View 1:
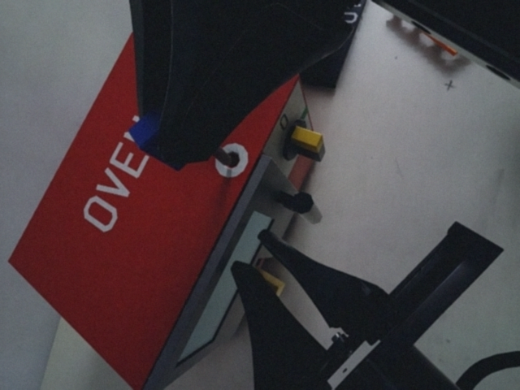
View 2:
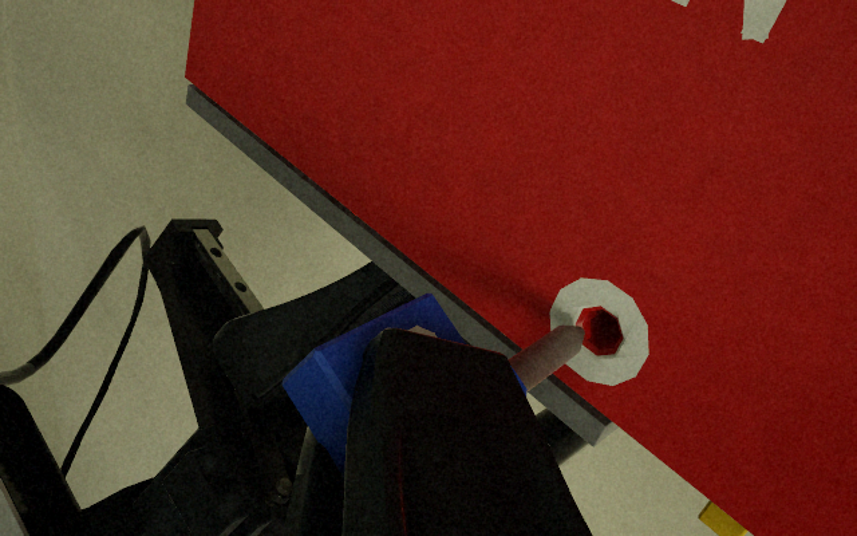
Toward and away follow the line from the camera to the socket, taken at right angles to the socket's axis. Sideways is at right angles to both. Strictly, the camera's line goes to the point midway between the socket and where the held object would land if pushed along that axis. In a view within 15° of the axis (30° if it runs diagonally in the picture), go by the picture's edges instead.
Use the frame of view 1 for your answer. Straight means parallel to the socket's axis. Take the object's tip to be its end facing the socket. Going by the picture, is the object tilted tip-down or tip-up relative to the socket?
tip-down
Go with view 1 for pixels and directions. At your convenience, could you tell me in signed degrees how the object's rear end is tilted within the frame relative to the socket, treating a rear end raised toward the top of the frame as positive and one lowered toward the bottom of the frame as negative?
+3°
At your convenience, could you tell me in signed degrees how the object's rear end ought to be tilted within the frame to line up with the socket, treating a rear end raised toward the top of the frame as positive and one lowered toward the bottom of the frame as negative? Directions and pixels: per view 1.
-3°
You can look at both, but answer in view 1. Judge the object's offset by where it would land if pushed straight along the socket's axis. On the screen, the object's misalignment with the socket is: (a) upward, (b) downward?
(b) downward
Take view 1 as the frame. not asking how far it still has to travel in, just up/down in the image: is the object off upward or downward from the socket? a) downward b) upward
a
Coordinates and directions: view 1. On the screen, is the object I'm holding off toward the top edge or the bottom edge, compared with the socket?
bottom
